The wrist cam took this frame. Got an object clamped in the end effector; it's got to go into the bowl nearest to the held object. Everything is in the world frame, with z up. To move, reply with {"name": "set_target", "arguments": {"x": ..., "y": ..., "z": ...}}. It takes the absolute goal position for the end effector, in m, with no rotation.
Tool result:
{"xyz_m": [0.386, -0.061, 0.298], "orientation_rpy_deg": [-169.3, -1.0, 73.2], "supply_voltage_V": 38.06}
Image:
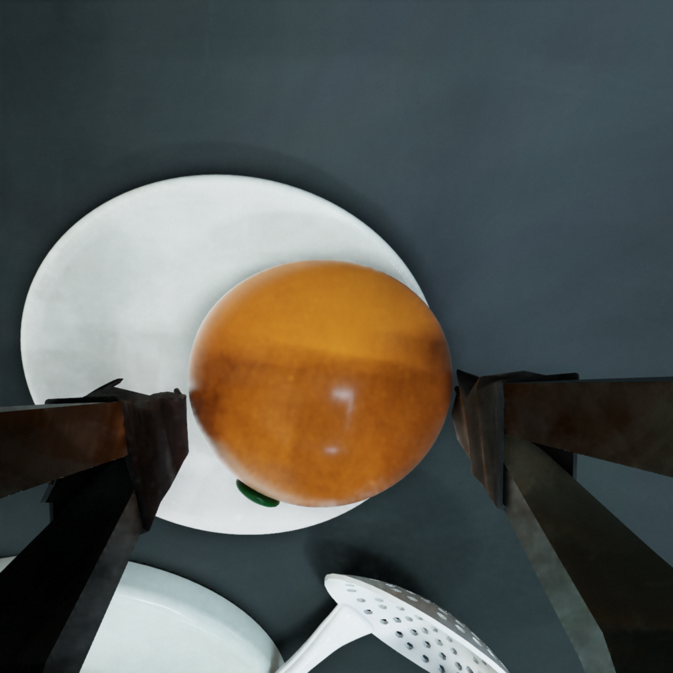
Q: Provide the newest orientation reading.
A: [-169.3, -1.0, 73.2]
